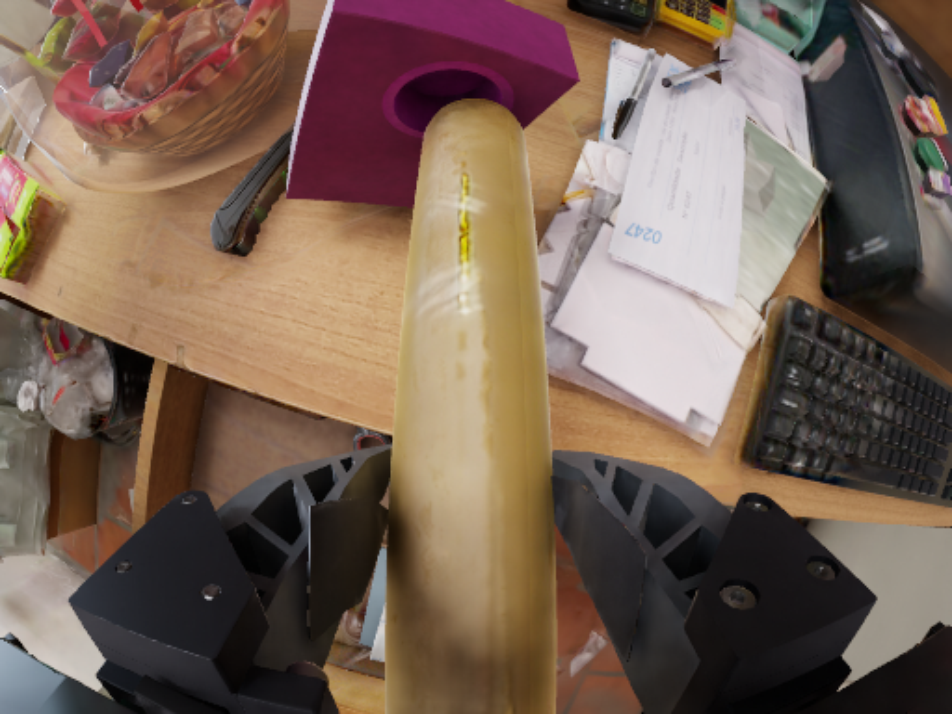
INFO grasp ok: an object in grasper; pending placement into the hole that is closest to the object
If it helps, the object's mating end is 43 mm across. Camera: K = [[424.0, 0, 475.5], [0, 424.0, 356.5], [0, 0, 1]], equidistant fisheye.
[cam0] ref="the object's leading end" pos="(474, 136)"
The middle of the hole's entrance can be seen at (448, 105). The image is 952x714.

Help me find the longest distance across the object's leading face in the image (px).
93 px
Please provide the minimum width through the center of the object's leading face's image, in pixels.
72 px
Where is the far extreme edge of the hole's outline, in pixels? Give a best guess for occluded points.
(452, 134)
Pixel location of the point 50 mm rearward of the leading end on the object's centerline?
(473, 219)
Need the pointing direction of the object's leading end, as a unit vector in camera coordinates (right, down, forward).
[0.00, -0.92, 0.40]
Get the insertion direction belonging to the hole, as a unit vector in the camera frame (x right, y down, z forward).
[-0.08, -0.99, 0.08]
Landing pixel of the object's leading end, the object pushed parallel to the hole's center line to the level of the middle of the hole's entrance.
(472, 120)
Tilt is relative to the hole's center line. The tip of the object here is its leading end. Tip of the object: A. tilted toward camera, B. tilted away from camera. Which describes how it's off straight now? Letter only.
B
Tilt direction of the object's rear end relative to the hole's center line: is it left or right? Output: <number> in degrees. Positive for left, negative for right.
4
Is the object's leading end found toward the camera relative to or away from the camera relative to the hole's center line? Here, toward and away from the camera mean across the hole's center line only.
away
